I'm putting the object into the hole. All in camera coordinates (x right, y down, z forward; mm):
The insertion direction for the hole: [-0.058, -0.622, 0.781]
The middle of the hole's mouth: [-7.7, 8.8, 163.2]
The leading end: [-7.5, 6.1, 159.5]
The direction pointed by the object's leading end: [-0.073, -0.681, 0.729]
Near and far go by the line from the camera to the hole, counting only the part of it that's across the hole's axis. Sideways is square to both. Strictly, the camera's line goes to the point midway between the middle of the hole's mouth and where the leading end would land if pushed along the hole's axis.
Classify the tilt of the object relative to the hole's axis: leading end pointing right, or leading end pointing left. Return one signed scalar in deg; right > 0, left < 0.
-0.9
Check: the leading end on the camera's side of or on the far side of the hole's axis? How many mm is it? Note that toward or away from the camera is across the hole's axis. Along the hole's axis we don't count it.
Camera's side, 4.4 mm
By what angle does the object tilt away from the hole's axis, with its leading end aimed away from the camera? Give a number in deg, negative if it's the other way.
-4.4
